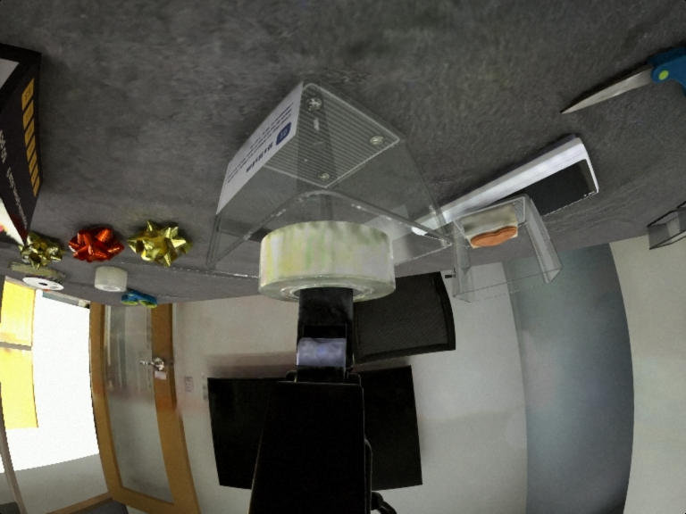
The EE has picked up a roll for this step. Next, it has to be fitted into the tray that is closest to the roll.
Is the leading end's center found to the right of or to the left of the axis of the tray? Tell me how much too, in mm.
1 mm left
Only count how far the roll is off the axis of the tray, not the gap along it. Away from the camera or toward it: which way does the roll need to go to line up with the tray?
away
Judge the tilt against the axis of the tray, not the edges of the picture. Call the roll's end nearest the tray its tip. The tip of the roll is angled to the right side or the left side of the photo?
It is angled to the right side.
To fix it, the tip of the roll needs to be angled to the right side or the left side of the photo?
It needs to be angled to the left side.
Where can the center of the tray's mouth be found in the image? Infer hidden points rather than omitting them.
(328, 256)
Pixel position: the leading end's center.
(326, 247)
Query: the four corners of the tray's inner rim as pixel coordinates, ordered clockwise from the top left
(207, 270), (314, 189), (453, 243), (334, 284)
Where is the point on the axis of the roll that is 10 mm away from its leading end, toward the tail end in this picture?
(326, 270)
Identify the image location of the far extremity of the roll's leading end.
(328, 265)
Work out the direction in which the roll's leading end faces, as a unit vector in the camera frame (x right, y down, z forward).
[-0.03, -0.95, 0.31]
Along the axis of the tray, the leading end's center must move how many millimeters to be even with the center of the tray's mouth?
6 mm
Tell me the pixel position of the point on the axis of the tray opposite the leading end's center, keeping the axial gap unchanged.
(329, 267)
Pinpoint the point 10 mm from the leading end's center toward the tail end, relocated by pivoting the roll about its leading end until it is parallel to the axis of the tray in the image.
(328, 270)
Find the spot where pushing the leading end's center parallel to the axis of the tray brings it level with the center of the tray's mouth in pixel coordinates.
(325, 234)
